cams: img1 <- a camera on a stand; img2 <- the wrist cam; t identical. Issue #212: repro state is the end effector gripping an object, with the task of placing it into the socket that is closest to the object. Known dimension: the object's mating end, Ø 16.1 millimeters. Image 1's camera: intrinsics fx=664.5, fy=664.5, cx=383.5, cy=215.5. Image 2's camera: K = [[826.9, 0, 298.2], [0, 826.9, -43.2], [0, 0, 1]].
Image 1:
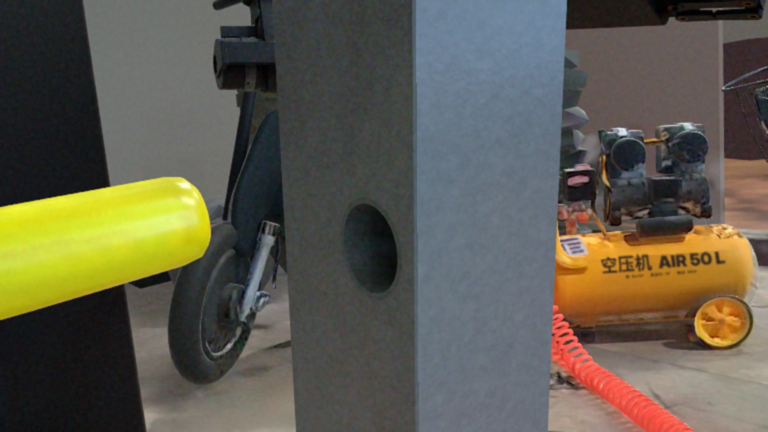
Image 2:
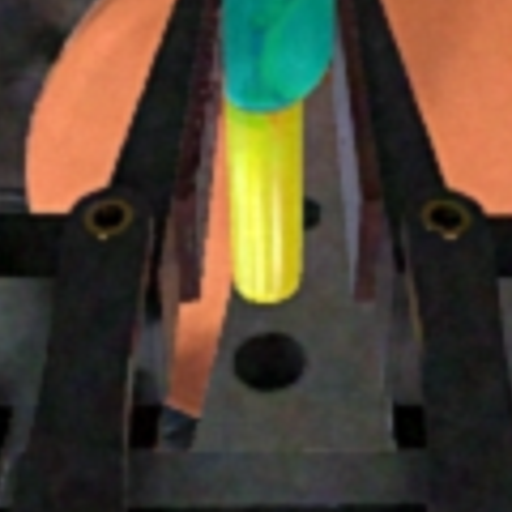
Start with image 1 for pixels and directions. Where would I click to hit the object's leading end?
[201, 214]

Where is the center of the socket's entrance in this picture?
[369, 248]

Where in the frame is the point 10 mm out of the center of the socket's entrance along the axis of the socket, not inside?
[328, 257]

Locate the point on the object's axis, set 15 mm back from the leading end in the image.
[114, 235]

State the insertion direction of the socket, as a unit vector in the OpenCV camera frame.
[0.80, -0.16, 0.58]

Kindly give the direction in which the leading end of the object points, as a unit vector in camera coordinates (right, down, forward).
[0.80, -0.23, 0.56]

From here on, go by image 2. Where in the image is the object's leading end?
[267, 289]

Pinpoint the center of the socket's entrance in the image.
[269, 361]

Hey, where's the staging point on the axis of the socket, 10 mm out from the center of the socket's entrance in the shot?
[268, 331]

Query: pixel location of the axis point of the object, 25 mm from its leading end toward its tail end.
[265, 194]

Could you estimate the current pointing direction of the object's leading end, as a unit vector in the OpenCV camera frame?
[0.01, 0.96, 0.27]

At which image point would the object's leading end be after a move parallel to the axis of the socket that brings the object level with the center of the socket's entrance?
[272, 401]

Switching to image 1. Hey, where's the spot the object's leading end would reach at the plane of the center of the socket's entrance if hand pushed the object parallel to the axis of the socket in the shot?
[361, 188]

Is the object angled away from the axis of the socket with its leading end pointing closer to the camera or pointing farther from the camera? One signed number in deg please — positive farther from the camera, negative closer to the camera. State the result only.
-1

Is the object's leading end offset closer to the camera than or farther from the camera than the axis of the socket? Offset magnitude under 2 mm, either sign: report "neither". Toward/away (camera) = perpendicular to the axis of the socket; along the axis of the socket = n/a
neither

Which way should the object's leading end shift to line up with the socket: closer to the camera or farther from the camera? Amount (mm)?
1.5 mm farther

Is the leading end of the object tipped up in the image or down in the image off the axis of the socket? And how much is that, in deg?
4° up

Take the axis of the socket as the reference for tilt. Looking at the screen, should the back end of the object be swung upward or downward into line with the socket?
upward
